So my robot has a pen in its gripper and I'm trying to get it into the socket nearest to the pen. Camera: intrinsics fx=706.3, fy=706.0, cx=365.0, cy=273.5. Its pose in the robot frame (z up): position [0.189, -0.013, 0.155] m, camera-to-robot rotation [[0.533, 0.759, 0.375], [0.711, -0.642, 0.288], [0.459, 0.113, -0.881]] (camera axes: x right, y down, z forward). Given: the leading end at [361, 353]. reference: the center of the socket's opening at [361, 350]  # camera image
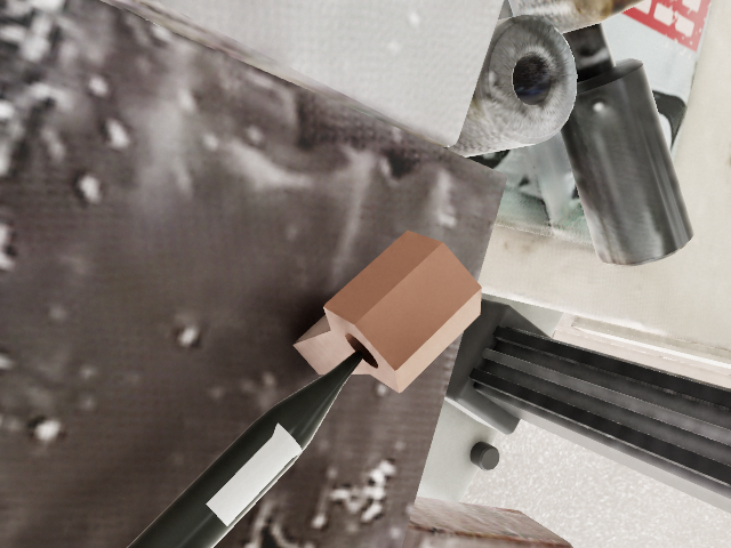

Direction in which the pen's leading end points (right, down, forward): [0.67, -0.64, 0.37]
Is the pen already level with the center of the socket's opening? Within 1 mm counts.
Yes
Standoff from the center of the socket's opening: 1 mm
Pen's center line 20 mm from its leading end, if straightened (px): [269, 439]
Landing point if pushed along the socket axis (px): [364, 349]
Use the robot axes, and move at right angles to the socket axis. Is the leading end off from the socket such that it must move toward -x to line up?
No
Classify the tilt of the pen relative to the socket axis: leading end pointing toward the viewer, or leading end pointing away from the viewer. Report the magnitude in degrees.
Away, 5 deg
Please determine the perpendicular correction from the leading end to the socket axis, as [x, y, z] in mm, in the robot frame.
[0.7, 0.0, -1.9]
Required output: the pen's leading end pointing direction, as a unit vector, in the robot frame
[0.01, 1.00, -0.09]
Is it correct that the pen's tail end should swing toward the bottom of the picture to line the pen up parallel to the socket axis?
No
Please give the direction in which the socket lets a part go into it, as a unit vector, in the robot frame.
[0.00, 1.00, 0.00]
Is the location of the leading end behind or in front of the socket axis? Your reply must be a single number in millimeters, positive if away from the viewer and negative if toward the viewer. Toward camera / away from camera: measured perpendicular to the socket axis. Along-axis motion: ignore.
-2
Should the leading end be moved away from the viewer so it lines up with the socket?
Yes
